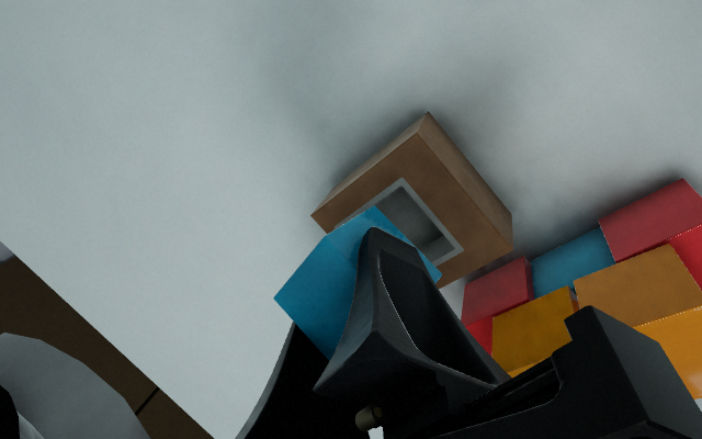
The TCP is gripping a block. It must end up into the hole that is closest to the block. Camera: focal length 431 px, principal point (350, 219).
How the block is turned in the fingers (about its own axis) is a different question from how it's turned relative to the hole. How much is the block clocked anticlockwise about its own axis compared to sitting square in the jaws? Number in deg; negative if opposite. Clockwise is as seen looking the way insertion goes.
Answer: 1

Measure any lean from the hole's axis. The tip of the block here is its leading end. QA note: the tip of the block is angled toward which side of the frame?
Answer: Right

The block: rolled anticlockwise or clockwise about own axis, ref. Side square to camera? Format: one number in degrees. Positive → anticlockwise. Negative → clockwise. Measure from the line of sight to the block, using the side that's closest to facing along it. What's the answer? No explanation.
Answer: 2

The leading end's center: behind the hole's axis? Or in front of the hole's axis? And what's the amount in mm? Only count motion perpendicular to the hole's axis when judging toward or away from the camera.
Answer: In front, 2.4 mm

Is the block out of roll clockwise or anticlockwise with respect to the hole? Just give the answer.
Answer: Anticlockwise

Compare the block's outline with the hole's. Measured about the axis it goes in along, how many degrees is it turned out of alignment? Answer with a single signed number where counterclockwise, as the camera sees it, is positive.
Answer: +12 degrees

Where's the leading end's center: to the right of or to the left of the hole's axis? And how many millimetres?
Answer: Left, 2.0 mm

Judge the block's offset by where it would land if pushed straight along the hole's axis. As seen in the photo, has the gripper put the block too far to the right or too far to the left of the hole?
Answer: It has put it too far to the left.

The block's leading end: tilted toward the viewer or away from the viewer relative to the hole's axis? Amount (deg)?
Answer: Away, 4 degrees

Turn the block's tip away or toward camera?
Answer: toward
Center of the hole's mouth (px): (396, 238)
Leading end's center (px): (380, 266)
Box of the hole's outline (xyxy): [341, 185, 455, 285]
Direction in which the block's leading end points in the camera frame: [0.48, -0.30, 0.83]
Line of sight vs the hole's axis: 32 degrees
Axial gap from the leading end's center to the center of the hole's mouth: 30.1 mm
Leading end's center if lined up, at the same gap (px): (382, 272)
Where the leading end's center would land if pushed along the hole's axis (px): (394, 233)
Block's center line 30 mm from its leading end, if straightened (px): (361, 310)
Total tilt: 14 degrees
